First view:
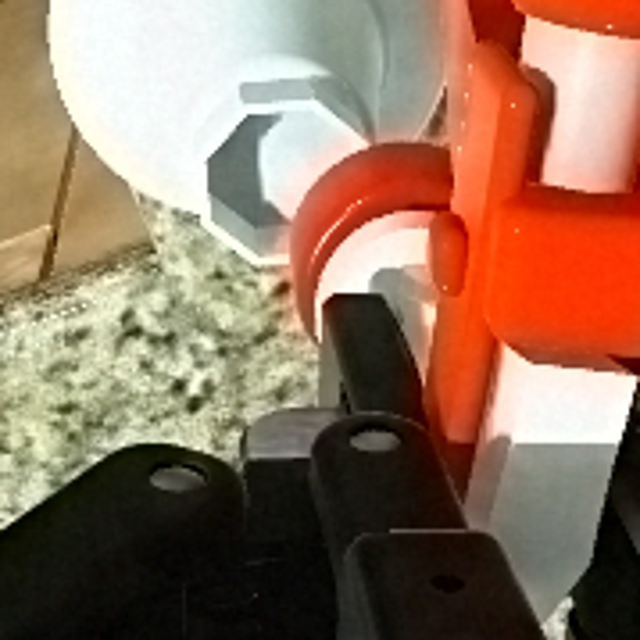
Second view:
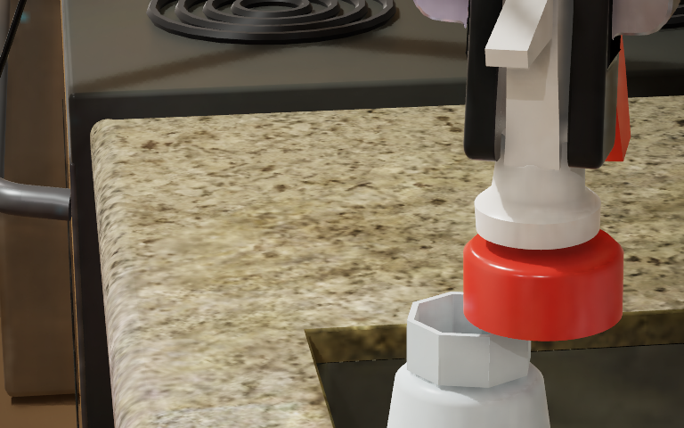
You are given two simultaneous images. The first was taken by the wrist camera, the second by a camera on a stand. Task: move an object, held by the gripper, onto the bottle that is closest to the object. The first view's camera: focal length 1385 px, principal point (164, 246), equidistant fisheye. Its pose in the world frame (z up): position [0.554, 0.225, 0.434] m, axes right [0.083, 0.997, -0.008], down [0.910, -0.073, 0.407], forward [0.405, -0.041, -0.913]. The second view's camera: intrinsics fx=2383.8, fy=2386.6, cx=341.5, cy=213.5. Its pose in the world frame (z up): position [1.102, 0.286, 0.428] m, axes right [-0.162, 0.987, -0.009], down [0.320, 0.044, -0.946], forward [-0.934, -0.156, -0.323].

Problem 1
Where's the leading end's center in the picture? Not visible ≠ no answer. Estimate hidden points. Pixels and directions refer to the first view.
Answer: (399, 245)
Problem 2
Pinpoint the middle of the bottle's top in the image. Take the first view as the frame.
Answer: (284, 184)
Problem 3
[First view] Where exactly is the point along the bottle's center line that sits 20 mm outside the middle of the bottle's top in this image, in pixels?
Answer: (295, 239)
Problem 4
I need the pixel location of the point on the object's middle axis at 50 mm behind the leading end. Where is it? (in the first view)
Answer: (457, 427)
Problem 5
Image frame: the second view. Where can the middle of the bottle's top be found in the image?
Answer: (469, 313)
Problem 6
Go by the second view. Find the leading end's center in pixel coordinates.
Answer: (542, 310)
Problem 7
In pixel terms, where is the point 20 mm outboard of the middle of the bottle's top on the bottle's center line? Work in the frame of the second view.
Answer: (470, 224)
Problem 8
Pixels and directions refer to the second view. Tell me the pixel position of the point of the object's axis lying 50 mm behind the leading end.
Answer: (545, 79)
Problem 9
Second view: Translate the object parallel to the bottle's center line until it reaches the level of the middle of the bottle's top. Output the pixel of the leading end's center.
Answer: (542, 333)
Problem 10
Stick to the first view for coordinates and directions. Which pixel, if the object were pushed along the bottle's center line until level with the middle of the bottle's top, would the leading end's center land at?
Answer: (394, 232)
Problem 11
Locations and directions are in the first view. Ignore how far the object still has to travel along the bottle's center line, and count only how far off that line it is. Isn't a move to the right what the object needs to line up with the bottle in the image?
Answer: No
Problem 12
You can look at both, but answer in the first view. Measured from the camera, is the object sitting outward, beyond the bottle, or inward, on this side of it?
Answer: Outward
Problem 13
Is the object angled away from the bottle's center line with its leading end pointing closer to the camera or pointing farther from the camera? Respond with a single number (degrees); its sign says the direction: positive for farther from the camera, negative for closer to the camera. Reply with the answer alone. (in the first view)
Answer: -1
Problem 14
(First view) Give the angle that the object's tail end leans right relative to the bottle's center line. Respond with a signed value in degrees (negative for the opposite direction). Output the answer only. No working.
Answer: -1
